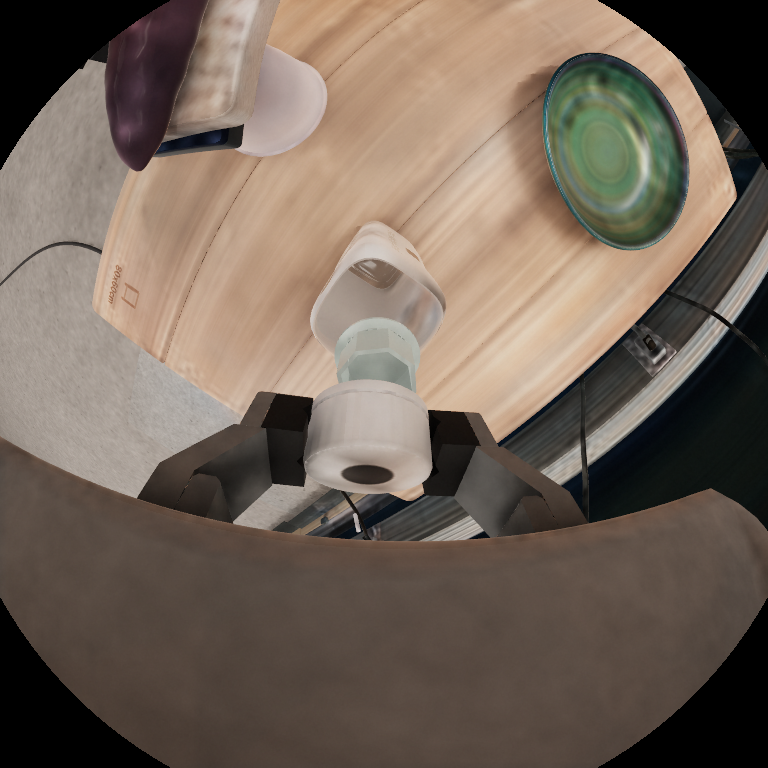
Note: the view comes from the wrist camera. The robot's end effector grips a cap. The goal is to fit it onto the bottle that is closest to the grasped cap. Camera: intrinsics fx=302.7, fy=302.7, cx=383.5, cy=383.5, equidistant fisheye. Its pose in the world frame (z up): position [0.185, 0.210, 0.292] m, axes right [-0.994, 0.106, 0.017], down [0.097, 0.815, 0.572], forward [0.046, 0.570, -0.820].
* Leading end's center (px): (369, 415)
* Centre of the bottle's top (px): (377, 383)
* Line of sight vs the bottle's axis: 34.8 degrees
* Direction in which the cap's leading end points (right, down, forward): [0.01, -0.78, 0.63]
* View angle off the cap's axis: 56.9 degrees
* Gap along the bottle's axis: 16.3 mm
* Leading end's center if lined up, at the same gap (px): (377, 417)
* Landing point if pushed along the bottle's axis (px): (370, 381)
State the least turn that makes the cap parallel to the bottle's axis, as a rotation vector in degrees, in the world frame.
[16, -3, 0]
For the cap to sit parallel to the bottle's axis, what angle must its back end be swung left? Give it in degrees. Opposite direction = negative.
-0.8
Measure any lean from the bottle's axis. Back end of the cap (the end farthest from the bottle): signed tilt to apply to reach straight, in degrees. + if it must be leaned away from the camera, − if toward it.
-16.0°
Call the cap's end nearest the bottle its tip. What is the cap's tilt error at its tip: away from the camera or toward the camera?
The tip is off by 16.0° toward the camera.
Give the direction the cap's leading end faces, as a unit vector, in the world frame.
[-0.05, -0.27, -0.96]
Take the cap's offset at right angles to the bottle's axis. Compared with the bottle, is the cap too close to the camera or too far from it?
Too close
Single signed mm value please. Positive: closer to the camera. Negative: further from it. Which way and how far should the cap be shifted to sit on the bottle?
-0.7
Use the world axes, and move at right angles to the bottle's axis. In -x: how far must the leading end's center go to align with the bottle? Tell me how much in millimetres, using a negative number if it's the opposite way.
+2.0
